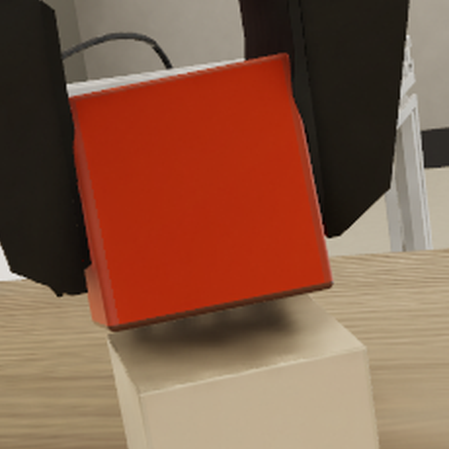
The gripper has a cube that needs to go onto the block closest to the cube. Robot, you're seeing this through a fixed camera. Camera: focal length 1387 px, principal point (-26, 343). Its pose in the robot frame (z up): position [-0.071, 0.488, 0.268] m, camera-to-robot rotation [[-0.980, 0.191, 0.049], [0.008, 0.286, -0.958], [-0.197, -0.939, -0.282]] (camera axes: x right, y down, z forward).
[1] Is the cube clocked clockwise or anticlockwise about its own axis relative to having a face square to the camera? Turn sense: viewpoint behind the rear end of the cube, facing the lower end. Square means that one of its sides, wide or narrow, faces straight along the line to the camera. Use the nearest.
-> Anticlockwise
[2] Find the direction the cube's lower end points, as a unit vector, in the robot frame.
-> [-0.01, 0.24, -0.97]
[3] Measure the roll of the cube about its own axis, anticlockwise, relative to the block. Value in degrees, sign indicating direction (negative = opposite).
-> -1
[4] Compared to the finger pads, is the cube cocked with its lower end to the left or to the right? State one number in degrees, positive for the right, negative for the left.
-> 0
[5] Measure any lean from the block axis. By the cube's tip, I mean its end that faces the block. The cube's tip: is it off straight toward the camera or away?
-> Toward, by 14°.
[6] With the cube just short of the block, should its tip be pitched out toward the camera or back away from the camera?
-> Back away from the camera
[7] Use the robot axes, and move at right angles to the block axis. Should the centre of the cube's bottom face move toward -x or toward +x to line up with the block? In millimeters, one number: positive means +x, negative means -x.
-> -2.2
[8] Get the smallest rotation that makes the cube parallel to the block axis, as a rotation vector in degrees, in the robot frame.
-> [-14, 0, 0]
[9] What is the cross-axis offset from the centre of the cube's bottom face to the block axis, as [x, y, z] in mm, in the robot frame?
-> [-2.2, 0.1, 0.0]
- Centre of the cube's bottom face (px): (206, 308)
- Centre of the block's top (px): (227, 338)
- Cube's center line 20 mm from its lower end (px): (178, 165)
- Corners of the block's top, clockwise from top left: (104, 332), (306, 291), (368, 344), (136, 392)
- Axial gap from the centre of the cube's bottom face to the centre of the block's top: 4.8 mm
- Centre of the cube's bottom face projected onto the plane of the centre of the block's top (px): (211, 341)
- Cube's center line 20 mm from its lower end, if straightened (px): (183, 167)
